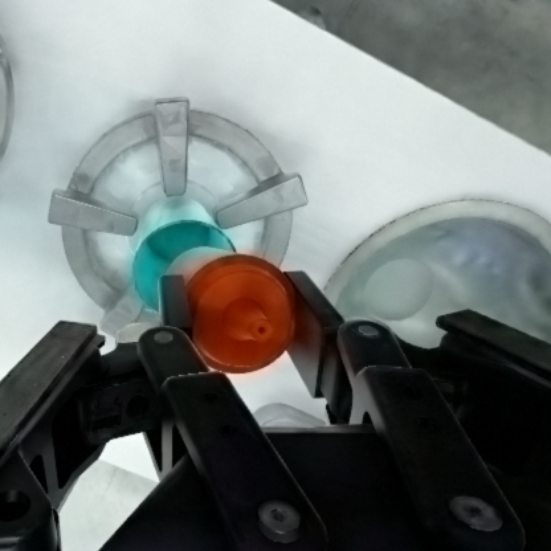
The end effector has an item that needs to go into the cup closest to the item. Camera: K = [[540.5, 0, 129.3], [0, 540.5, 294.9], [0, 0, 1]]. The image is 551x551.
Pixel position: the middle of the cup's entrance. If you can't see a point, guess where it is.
(185, 272)
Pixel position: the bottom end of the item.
(203, 285)
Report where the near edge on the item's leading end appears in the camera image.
(193, 248)
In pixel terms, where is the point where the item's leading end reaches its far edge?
(212, 322)
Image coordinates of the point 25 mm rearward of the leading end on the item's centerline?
(209, 295)
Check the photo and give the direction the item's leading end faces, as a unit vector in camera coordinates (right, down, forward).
[0.04, -0.17, 0.98]
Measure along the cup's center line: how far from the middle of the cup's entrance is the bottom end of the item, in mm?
4.7 mm
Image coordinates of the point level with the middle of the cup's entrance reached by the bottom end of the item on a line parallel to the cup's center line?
(202, 281)
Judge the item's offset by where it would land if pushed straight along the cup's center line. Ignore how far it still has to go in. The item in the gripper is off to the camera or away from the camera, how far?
Away from the camera, 6.4 mm.
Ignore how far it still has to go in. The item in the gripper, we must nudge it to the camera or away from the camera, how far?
To the camera, 6.4 mm.
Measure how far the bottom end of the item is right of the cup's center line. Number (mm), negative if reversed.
6.2
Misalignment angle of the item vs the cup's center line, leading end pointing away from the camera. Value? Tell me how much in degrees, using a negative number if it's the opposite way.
13
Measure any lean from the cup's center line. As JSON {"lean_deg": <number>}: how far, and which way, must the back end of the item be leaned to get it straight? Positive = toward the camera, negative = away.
{"lean_deg": -13}
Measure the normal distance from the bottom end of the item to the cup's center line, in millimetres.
8.9
